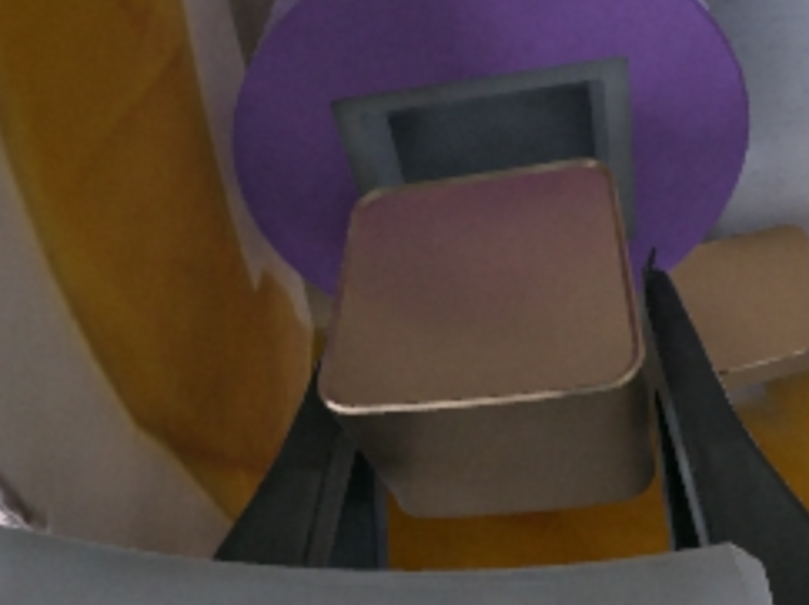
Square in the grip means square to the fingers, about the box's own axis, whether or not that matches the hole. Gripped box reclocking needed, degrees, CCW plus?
-4.5°
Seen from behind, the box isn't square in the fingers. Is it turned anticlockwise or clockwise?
anticlockwise
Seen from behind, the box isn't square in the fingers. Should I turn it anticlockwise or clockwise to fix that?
clockwise
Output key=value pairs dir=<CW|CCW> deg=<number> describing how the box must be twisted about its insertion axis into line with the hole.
dir=CW deg=3.5
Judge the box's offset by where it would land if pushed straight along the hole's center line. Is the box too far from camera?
Yes
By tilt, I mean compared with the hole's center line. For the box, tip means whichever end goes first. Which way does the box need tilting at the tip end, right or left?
Left
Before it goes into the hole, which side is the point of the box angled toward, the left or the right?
It's angled toward the right.
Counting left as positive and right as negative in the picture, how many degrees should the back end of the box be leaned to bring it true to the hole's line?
-3.7°
